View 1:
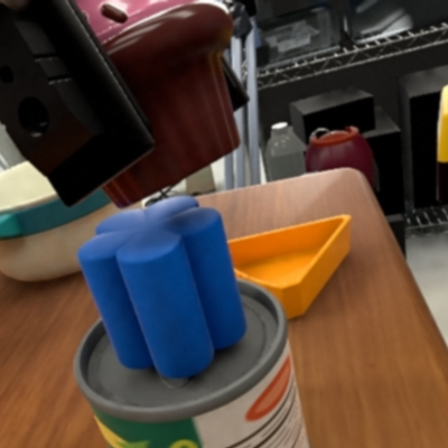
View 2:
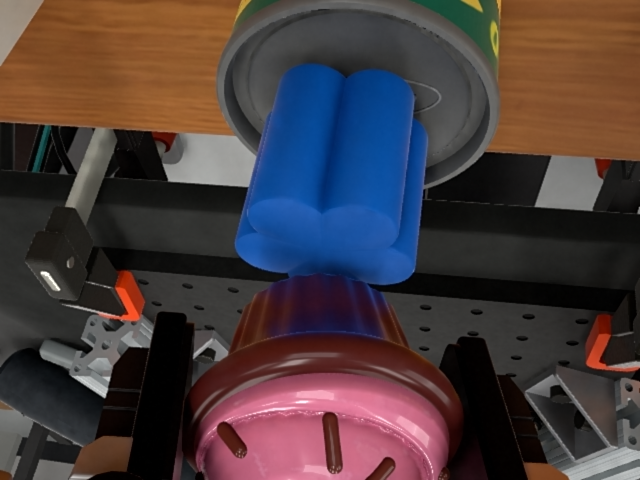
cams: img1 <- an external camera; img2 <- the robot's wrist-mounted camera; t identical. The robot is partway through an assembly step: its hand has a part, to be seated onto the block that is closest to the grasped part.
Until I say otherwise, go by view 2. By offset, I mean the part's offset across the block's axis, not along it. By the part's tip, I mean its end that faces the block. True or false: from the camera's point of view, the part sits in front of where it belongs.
False

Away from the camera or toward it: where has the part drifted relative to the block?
Away from it

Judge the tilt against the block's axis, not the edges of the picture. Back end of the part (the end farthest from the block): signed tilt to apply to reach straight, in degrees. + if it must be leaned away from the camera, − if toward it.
17°

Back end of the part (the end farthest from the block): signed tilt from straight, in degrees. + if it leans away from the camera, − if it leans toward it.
-17°

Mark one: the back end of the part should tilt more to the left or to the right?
left

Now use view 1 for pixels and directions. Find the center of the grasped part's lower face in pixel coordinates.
(179, 178)

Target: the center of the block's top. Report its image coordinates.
(146, 226)

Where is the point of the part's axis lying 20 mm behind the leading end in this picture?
(140, 101)

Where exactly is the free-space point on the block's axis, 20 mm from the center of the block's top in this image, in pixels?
(123, 152)

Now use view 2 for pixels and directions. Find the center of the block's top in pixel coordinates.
(323, 252)

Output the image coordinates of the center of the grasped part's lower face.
(317, 326)

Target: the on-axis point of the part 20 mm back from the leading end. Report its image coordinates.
(320, 406)

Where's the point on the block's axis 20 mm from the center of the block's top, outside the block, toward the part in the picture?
(307, 341)

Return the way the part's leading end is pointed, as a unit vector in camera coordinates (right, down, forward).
[-0.03, -0.68, 0.74]

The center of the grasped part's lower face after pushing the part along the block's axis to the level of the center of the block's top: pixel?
(325, 280)

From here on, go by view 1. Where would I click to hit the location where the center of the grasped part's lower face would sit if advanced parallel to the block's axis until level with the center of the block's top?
(190, 219)
